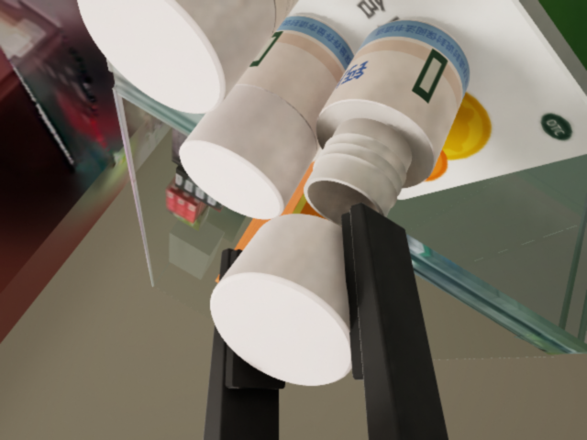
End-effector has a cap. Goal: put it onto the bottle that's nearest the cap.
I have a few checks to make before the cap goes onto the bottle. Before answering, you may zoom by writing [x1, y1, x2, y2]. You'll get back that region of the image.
[150, 140, 430, 420]
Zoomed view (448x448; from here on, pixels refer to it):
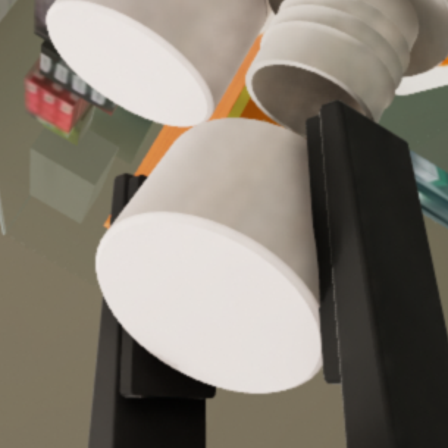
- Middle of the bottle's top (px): (308, 106)
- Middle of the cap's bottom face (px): (259, 206)
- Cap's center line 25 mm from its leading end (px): (207, 306)
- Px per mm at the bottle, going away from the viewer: 2.6
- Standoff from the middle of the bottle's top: 18.5 mm
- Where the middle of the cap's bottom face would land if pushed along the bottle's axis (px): (299, 128)

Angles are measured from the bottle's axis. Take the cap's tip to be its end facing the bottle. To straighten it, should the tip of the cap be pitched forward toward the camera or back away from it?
The tip should be pitched forward toward the camera.

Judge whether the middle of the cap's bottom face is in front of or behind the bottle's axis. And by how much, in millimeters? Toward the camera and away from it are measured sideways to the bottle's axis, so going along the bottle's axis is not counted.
Behind, 9.8 mm

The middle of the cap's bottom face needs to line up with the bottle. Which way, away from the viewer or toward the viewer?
Toward
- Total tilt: 24.4°
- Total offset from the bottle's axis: 9.8 mm
